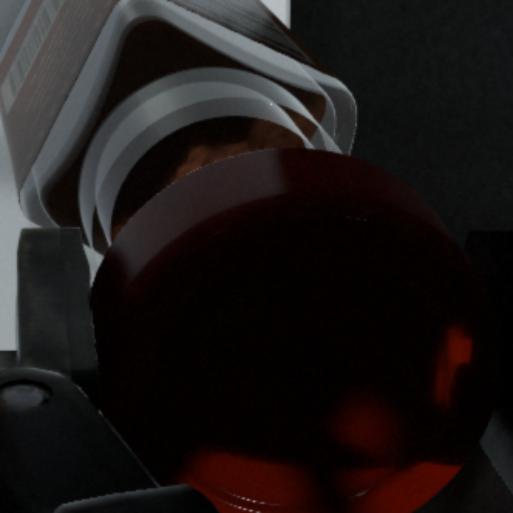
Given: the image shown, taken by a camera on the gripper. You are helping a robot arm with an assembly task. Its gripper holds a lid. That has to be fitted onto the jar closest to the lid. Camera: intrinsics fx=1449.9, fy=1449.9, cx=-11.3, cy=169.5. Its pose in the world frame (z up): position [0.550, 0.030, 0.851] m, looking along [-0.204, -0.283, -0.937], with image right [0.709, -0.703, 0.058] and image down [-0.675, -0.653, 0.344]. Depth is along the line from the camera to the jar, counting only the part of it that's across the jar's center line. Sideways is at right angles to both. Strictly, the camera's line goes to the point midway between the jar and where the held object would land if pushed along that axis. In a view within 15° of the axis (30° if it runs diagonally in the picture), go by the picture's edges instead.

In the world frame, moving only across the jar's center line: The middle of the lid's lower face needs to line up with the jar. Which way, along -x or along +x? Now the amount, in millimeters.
-x, 0.7 mm
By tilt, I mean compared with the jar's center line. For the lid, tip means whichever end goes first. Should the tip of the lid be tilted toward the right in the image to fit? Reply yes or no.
no
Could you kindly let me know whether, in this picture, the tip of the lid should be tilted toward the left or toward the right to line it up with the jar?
The tip should be tilted toward the left.
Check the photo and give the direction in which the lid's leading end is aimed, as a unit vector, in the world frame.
[0.05, -0.01, -1.00]
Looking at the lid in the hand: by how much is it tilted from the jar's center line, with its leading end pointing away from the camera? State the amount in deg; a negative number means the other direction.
0
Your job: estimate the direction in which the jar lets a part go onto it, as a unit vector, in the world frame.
[0.00, 0.00, -1.00]
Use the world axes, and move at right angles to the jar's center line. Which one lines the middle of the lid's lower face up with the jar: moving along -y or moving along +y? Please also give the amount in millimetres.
-y, 4.3 mm
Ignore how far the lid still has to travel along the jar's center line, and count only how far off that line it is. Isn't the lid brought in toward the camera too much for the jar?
Yes
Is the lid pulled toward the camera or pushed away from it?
pulled
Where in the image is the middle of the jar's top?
[225, 227]
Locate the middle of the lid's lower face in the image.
[275, 325]
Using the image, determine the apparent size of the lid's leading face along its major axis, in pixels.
388 px
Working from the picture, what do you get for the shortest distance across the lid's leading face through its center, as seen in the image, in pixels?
335 px
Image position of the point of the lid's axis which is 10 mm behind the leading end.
[293, 368]
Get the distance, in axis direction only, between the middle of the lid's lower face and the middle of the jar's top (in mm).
38.2 mm
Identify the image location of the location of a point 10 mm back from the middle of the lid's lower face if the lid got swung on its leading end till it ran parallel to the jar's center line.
[297, 366]
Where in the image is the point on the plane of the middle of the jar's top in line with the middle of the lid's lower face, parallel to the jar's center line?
[209, 204]
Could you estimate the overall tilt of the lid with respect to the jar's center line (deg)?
3°
